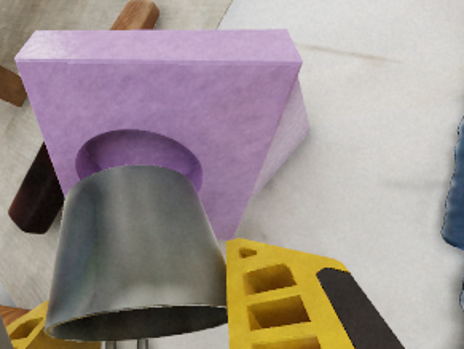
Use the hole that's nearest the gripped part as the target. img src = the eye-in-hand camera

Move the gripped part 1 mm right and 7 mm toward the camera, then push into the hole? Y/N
No. That move goes the wrong way. Tilt the gripped part's rear end 14° left and 4° toward the camera, pivoting on its leading end. Shift the gripped part 1 mm right and 7 mm away from the camera. Then slide it straight in.

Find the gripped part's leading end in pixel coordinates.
[130, 199]

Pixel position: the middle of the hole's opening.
[137, 175]

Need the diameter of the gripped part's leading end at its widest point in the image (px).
130 px

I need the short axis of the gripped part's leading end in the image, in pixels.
63 px

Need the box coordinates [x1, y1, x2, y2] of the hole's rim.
[75, 129, 202, 210]

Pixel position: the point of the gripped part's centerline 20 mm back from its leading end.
[135, 249]

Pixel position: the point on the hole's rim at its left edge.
[75, 165]

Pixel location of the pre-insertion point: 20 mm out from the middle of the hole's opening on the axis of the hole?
[131, 214]

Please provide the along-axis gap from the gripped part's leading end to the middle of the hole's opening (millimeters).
18 mm

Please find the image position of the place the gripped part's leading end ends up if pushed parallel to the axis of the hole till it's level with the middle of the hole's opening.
[135, 165]
